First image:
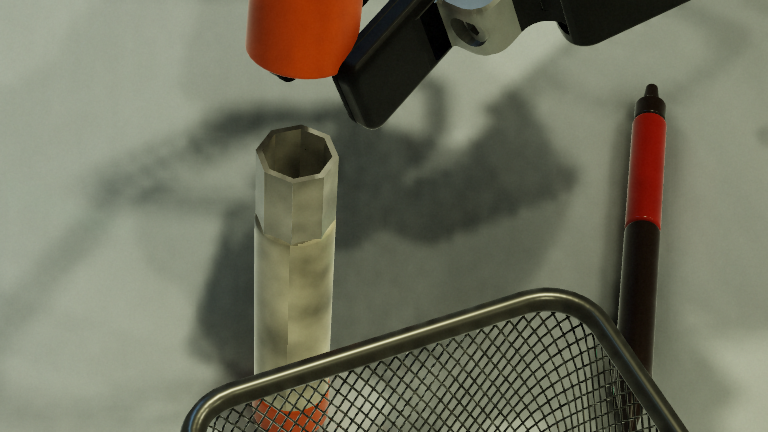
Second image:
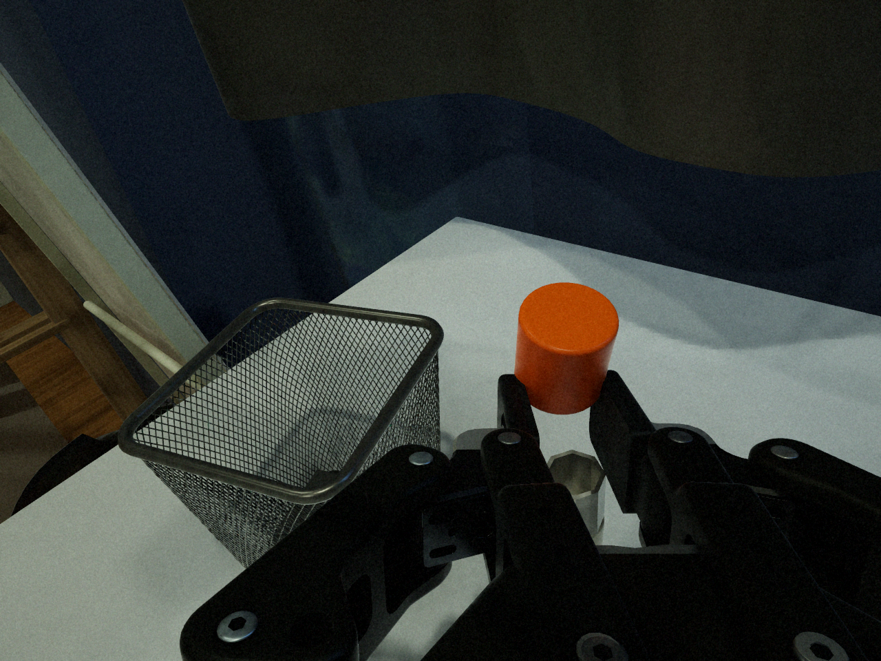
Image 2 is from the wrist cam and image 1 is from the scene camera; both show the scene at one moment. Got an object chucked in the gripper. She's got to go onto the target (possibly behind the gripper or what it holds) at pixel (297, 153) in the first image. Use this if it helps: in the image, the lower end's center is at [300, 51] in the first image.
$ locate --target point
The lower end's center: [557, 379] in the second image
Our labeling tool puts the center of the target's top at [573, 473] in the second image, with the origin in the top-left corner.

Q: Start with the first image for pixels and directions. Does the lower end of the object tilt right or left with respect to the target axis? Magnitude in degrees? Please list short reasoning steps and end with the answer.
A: Lower end at [300, 51]
10 mm back along its center line: [304, 11]
If it were straight, that would be at [301, 17]
The difference has a component of 2.7 px right
At about 4.68 px/mm, that's 2.7 / 4.68 = 0.6 mm
Its upper end leans asin(0.6 / 10) = 3° that way, so its lower end points left
Answer: left, 3°
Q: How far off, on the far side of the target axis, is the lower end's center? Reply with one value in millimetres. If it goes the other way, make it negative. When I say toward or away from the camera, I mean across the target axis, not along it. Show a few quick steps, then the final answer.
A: The first image: lower end at [300, 51], target at [297, 153]
The second image: lower end at [557, 379], target at [573, 473]
Let g be the gap along the axis, d the offset away from the first image's camera, and s the offset to the right in the first image
s ≈ 0.1 mm
In the first image it looks 22.0 mm out along the axis: 0.7 g + 0.72 d = 22.0
In the second image it looks 25.2 mm out along the axis: 0.63 g - 0.48 d - 0.61 s = 25.2
Solving: g = 36.4 mm, d = -4.8 mm
Answer: -4.8
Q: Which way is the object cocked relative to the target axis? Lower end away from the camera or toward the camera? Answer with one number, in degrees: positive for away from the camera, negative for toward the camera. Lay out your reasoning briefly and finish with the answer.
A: Lower end at [300, 51]
10 mm back along its center line: [304, 11]
If it were straight, that would be at [301, 17]
The difference has a component of 6.5 px away from the camera
At about 3.13 px/mm, that's 6.5 / 3.13 = 2.1 mm
Its upper end leans asin(2.1 / 10) = 12° that way, so its lower end points toward the camera
Answer: -12
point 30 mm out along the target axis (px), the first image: [299, 58]
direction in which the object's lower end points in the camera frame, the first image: [-0.11, 0.81, 0.58]
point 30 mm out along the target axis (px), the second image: [572, 403]
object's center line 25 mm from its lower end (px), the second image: [568, 318]
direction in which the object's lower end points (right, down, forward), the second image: [0.05, 0.67, 0.74]
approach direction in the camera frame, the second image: [0.15, 0.79, 0.59]
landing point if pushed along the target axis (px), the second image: [561, 466]
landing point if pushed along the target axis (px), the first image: [297, 167]
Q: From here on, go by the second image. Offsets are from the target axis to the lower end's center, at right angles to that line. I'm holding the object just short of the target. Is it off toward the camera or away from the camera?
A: It's off away from the camera.
